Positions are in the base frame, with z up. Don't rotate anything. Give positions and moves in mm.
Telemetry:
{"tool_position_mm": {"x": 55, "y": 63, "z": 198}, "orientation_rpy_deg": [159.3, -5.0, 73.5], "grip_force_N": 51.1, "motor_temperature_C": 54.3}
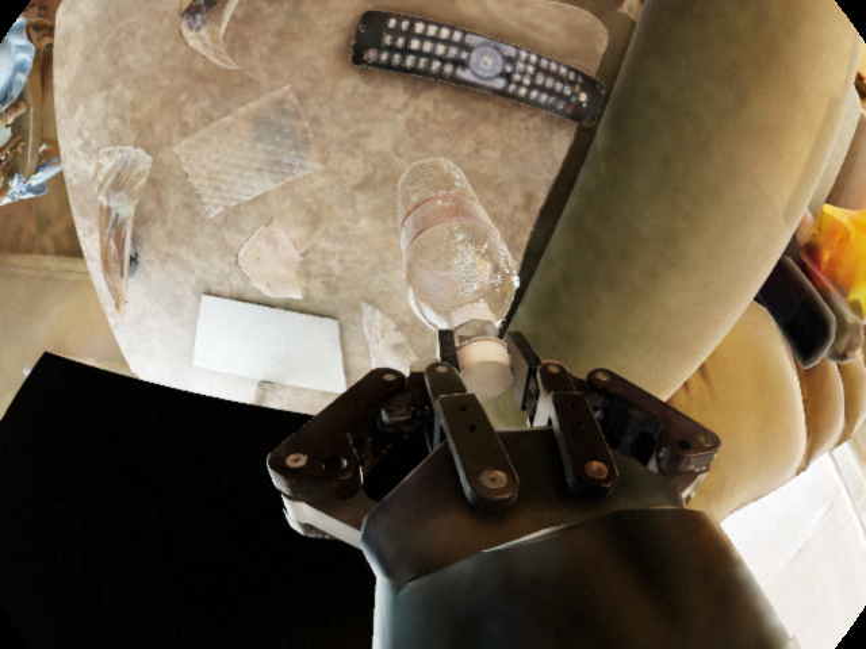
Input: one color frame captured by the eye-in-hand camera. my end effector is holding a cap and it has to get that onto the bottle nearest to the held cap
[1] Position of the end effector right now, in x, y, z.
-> {"x": 55, "y": 63, "z": 198}
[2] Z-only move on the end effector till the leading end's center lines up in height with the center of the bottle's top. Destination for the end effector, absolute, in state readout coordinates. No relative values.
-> {"x": 55, "y": 63, "z": 187}
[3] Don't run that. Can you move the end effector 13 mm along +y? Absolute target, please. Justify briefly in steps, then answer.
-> Now at {"x": 55, "y": 63, "z": 198}
Move by {"x": 0, "y": 13, "z": 0}
x: 55 + 0 = 55
y: 63 + 13 = 76
z: 198 + 0 = 198
So: {"x": 55, "y": 76, "z": 198}
